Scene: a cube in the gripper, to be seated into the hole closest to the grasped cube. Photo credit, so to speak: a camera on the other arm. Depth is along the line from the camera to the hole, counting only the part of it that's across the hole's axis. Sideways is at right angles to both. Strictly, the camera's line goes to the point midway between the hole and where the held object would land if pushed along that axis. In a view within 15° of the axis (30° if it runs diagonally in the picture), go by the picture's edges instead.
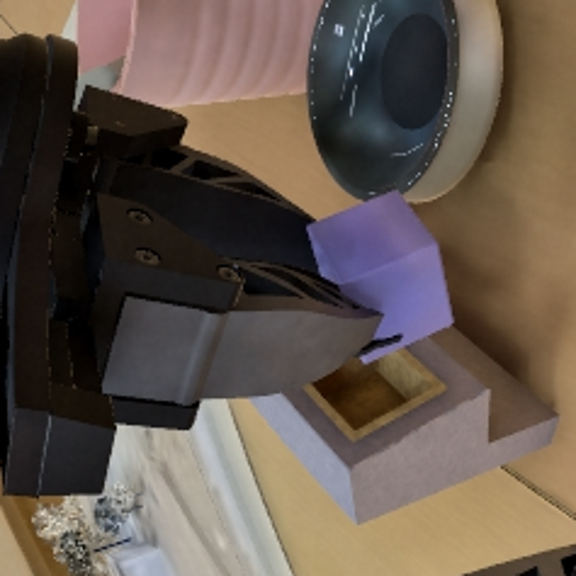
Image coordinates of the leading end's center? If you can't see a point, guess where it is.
x=390, y=313

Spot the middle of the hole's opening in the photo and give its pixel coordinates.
x=365, y=378

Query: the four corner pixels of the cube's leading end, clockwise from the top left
x=328, y=303, x=413, y=266, x=455, y=324, x=364, y=366

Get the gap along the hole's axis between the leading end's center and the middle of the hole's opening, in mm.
27.6

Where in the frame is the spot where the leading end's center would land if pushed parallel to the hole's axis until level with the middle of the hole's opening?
x=392, y=384

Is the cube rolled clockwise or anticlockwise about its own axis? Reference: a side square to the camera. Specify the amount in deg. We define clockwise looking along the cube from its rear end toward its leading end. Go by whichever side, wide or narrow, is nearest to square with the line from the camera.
12.4° anticlockwise

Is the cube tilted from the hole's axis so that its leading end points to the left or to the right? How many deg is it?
10.5° right

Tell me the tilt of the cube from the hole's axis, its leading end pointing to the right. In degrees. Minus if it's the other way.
10.5

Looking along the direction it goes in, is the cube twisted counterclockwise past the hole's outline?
No.

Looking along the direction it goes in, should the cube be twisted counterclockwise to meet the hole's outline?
Yes.
